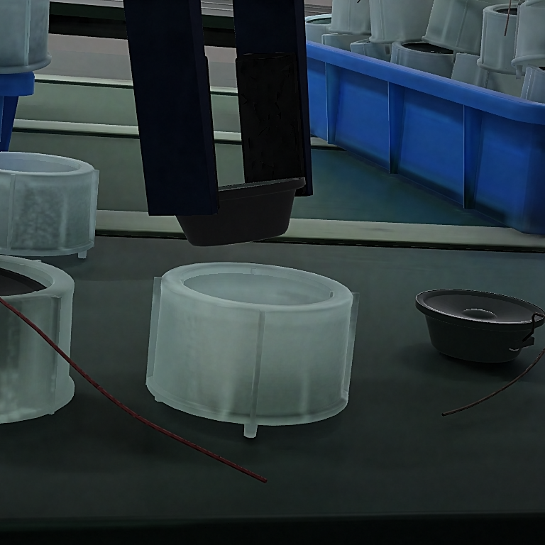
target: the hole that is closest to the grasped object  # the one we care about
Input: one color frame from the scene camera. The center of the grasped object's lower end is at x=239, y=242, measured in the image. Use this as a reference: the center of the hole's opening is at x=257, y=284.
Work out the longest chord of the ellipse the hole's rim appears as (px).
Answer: 151 px
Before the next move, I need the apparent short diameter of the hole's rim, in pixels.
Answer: 36 px
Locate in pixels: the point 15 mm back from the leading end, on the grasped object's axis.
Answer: x=233, y=199
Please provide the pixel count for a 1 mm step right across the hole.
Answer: 3.1
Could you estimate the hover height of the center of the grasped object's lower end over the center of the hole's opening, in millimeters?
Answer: 6.0 mm
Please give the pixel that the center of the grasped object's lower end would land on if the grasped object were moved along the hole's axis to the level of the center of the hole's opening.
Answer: x=237, y=259
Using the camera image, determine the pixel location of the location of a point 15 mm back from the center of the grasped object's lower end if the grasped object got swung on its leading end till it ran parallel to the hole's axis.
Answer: x=243, y=200
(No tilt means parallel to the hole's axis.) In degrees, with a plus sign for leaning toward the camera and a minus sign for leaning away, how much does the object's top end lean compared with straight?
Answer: -8°
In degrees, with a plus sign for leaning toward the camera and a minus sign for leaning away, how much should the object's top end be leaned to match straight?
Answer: +8°
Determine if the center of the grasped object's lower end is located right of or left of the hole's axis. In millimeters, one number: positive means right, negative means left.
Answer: -7.5
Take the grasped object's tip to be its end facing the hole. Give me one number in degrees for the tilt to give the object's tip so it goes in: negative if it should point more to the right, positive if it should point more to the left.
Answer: +13°
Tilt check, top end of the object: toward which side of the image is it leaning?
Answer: Left
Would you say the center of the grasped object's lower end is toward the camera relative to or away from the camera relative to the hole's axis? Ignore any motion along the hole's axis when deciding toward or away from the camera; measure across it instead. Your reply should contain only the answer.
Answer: away
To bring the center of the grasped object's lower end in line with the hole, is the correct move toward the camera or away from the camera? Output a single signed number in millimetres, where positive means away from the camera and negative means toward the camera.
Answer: -35.2
